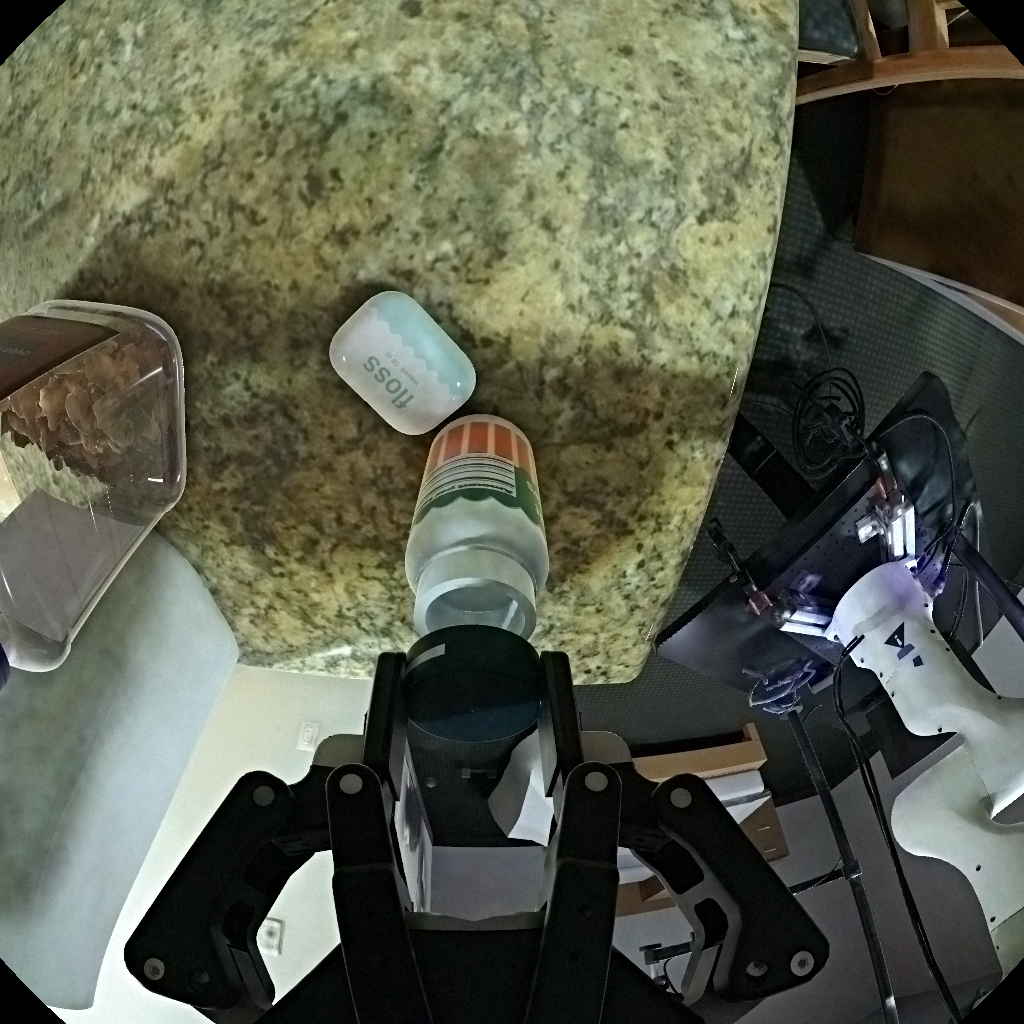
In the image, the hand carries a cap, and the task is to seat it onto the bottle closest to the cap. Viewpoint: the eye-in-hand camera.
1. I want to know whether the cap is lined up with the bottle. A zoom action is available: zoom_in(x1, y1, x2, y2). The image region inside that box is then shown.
zoom_in(350, 490, 610, 750)
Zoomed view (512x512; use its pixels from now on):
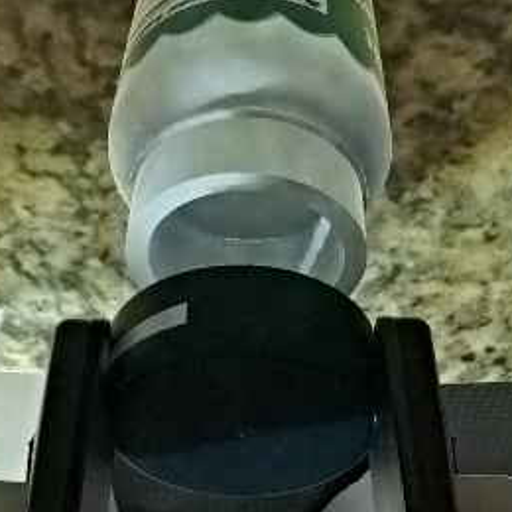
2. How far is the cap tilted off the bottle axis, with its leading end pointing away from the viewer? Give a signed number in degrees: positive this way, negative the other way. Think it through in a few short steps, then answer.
Leading end at (241, 354)
10 mm back along its center line: (241, 408)
If it were straight, that would be at (241, 409)
The difference has a component of 1.5 px toward the viewer
At about 3.64 px/mm, that's 1.5 / 3.64 = 0.4 mm
Its rear end leans asin(0.4 / 10) = 2° that way, so its leading end points away from the viewer
Final answer: +2
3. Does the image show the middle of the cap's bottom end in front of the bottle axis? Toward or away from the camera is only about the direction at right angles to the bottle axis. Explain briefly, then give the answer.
Leading end at (241, 354), bottle at (245, 261)
Gap along the axis ≈ 14.7 mm
Pushed straight on, it lands at (242, 280)
Its miss has a component of 18.9 px away from the viewer
Scale that way ≈ 4.07 px/mm
Offset = 18.9 / 4.07 = 4.6 mm
Final answer: No
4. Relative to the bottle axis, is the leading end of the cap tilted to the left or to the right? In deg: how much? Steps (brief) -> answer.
Leading end at (241, 354)
10 mm back along its center line: (241, 408)
If it were straight, that would be at (241, 409)
The difference has a component of 0.7 px to the right
At about 7.02 px/mm, that's 0.7 / 7.02 = 0.1 mm
Its rear end leans asin(0.1 / 10) = 1° that way, so its leading end points to the left
Final answer: Left, 1°
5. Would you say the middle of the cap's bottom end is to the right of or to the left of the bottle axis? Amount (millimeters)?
Left, 0.4 mm
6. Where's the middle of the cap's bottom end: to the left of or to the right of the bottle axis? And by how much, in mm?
Left, 0.4 mm
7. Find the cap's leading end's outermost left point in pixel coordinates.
(107, 350)
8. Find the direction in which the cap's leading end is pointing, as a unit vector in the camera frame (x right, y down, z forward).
[-0.06, -0.54, 0.84]
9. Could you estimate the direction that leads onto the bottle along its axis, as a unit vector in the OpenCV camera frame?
[-0.04, -0.57, 0.82]
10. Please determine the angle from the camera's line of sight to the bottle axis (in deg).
49°
